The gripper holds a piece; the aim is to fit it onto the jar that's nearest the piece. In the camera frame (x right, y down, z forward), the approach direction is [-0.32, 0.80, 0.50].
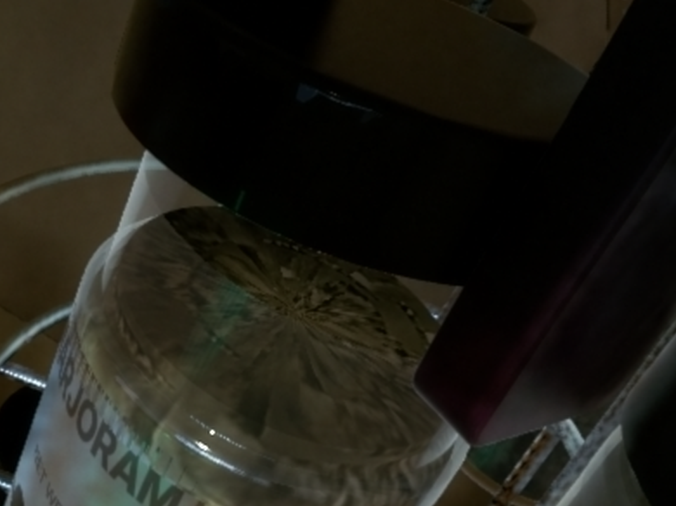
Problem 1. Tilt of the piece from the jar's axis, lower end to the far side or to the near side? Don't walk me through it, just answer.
Near side
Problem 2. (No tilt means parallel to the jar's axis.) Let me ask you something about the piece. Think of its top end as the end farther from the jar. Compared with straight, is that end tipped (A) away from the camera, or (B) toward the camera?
A
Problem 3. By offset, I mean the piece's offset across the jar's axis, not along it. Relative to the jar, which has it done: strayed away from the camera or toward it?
away
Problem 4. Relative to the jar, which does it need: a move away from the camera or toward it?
toward
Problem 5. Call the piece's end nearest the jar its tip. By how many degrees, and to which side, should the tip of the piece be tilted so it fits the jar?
3° to the left
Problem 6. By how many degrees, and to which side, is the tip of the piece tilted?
3° to the right
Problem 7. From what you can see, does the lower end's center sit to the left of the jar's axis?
Yes
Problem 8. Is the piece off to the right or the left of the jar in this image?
The left
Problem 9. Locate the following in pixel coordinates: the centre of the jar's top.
(294, 311)
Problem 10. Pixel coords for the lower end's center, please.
(341, 148)
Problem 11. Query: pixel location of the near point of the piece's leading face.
(290, 243)
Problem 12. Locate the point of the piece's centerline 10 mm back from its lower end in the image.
(381, 51)
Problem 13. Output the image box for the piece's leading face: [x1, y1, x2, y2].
[110, 47, 571, 290]
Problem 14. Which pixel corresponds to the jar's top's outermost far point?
(329, 234)
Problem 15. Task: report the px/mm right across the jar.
9.9
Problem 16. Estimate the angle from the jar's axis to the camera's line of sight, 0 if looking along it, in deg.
58
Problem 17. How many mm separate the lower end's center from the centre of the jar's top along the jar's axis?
17.7 mm
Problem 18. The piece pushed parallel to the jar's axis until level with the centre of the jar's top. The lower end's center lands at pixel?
(273, 291)
